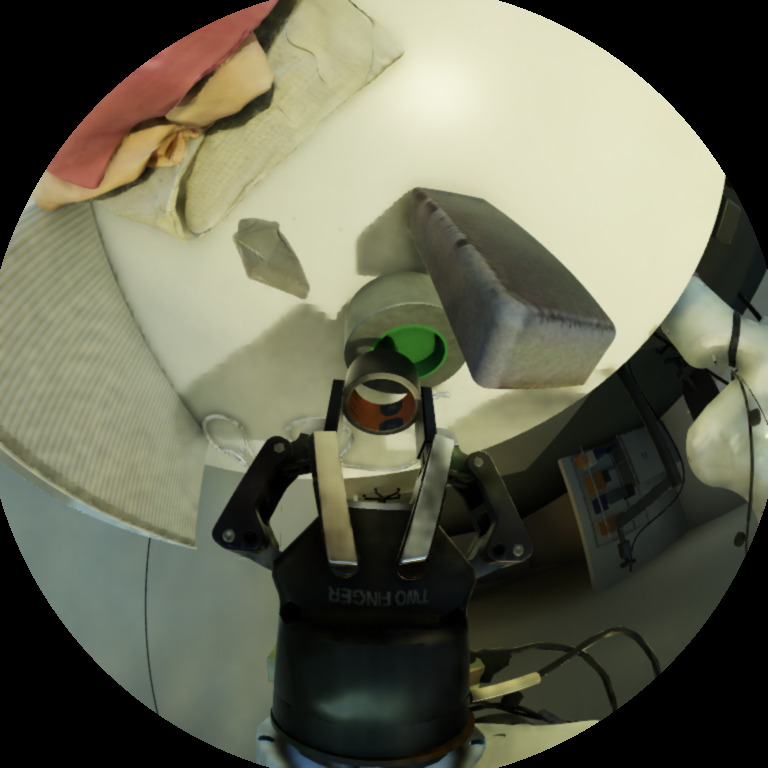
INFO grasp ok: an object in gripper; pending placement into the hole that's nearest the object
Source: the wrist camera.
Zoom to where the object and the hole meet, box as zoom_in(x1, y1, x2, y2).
zoom_in(240, 260, 460, 480)
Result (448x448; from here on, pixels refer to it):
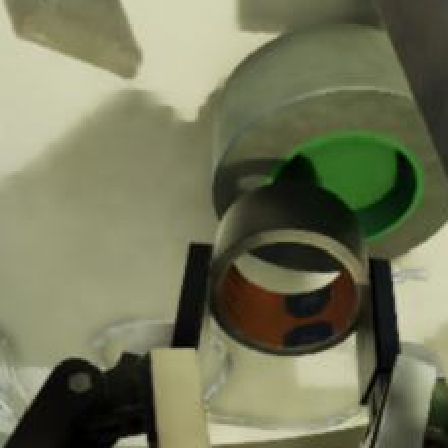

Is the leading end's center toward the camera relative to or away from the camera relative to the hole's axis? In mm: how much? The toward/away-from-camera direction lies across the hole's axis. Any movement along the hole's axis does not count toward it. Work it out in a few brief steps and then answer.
Leading end at [290, 246], hole at [344, 195]
Gap along the axis ≈ 21.0 mm
Pushed straight in, it lands at [285, 198]
Its miss has a component of 6.1 px toward the camera
Scale that way ≈ 2.06 px/mm
Offset = 6.1 / 2.06 = 3.0 mm
Final answer: Toward, 3.0 mm

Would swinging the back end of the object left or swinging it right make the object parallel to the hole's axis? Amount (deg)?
Right, 3°

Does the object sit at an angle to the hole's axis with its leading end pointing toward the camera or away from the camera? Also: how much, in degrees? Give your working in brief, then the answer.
If it were straight, the object would be seen about 51° from end-on
It's seen about 35° from end-on
Its back end leans 51 - 35 = 16° toward the camera, so its leading end points away from the camera
Final answer: Away, 16°

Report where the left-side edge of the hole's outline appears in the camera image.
[270, 206]

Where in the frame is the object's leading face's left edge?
[218, 255]

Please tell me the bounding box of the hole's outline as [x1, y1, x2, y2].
[269, 137, 416, 243]

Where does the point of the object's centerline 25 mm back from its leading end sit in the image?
[288, 298]

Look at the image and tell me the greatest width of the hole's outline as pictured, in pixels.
149 px

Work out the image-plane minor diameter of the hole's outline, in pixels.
103 px

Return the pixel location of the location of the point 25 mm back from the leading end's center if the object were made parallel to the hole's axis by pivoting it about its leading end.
[297, 314]
